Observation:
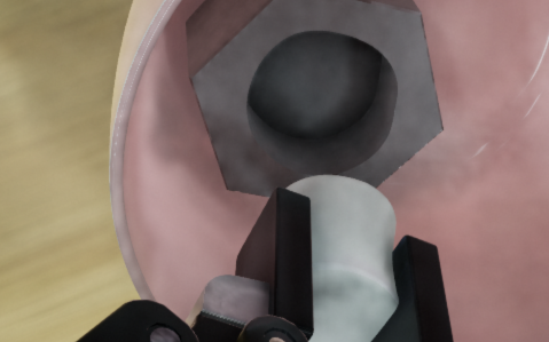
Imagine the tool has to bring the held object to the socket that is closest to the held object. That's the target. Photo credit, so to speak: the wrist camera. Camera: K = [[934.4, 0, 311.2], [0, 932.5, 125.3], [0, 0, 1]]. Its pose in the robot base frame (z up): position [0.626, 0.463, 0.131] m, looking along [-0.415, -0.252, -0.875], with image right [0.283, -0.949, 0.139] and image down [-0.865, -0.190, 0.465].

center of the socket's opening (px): (321,105)
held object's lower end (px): (329,218)
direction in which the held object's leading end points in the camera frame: [0.03, -0.62, 0.78]
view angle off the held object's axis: 44°
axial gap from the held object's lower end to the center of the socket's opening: 14 mm
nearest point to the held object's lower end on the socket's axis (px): (331,135)
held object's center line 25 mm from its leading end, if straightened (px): (349,289)
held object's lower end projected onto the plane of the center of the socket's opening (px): (320,185)
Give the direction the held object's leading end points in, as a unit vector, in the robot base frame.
[0.22, -0.11, -0.97]
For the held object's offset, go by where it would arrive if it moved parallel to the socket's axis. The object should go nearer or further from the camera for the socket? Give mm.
Nearer, 20 mm.
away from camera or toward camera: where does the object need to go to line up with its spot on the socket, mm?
toward camera, 20 mm
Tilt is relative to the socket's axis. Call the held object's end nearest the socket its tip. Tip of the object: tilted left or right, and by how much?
Right by 12°
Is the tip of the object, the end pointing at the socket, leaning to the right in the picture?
Yes
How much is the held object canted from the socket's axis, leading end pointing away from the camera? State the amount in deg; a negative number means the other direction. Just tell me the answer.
-8
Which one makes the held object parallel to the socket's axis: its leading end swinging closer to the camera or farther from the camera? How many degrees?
farther, 8°
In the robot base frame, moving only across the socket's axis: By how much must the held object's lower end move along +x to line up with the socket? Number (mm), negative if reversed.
20
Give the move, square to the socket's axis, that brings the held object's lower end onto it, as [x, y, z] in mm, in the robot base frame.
[20.0, 5.9, 0.0]
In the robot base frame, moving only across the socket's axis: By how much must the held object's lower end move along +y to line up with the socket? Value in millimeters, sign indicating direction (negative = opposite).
6
